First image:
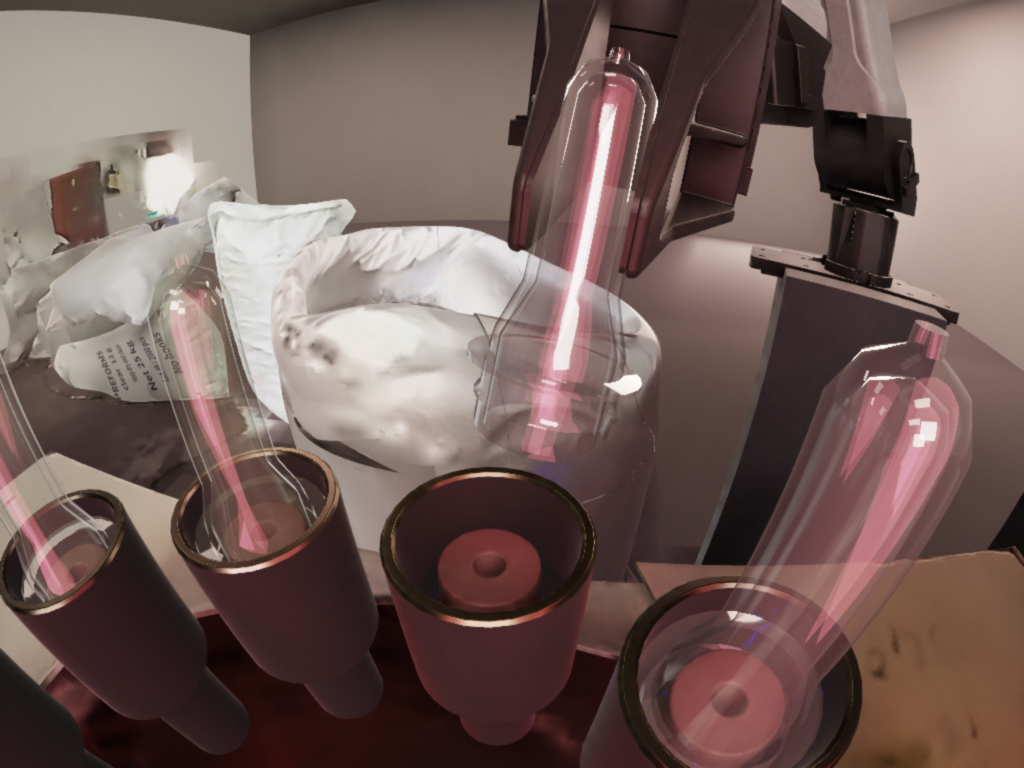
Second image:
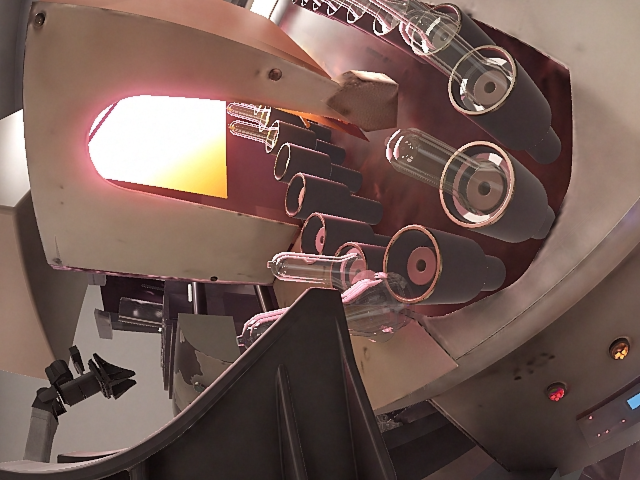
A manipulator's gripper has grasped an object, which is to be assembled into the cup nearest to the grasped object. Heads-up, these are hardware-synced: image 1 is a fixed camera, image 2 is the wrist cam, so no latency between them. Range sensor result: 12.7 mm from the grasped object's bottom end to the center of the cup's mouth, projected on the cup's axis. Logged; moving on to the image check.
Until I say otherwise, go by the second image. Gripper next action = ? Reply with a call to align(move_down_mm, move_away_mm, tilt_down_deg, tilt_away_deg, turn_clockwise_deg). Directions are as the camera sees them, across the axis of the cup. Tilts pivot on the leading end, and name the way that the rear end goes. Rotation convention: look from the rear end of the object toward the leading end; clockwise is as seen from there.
align(-16.8, 4.3, -14, -1, 0)
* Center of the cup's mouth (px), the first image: (487, 532)
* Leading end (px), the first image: (539, 428)
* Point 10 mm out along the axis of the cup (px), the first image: (486, 490)
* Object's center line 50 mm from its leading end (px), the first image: (601, 155)
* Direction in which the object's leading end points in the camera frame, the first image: [-0.19, 0.92, 0.33]
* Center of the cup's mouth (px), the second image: (409, 264)
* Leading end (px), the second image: (394, 300)
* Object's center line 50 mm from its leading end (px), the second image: (291, 329)
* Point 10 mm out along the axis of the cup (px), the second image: (394, 262)
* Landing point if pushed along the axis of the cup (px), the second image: (413, 300)
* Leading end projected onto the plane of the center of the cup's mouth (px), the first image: (537, 480)
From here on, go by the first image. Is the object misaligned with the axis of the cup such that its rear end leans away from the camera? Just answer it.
Yes
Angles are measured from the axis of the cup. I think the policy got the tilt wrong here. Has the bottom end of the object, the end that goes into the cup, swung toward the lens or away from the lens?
toward
